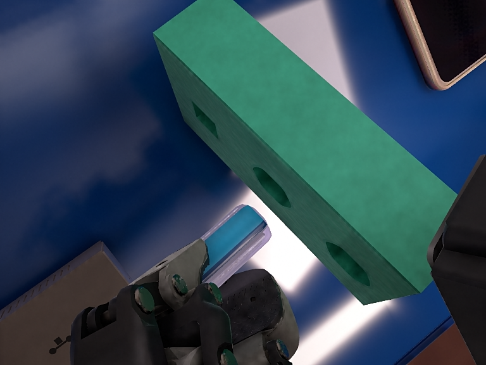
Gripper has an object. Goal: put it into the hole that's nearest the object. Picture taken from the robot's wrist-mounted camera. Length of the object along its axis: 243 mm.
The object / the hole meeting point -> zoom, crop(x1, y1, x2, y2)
crop(170, 100, 370, 300)
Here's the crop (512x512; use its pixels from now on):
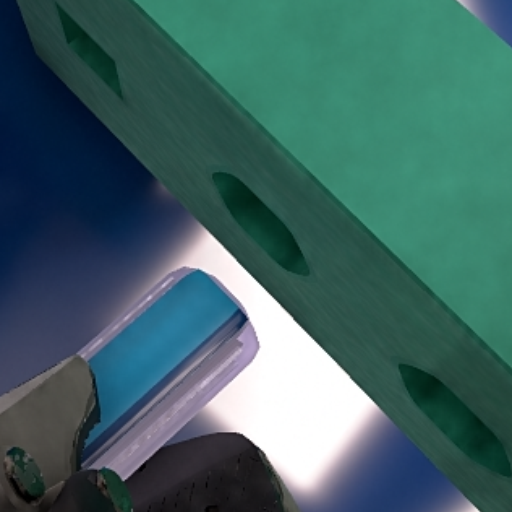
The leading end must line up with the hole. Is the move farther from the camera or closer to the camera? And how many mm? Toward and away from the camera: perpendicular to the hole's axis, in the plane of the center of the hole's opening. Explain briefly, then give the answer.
Leading end at (228, 300), hole at (260, 224)
Gap along the axis ≈ 16.9 mm
Pushed straight in, it lands at (292, 242)
Its miss has a component of 12.0 px closer to the camera
Scale that way ≈ 1.23 px/mm
Offset = 12.0 / 1.23 = 9.8 mm
Answer: Farther, 9.8 mm
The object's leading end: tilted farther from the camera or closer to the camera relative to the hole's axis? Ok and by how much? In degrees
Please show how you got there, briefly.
If it were straight, the object would be seen about 80° from end-on
It's seen about 76° from end-on
Its rear end leans 80 - 76 = 4° closer to the camera, so its leading end points farther from the camera
Answer: Farther, 4°
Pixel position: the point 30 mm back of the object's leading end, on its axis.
(109, 407)
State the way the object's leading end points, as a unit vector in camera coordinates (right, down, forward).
[0.73, -0.63, 0.27]
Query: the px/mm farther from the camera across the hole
1.2
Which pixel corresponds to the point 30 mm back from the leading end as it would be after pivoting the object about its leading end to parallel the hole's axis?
(109, 408)
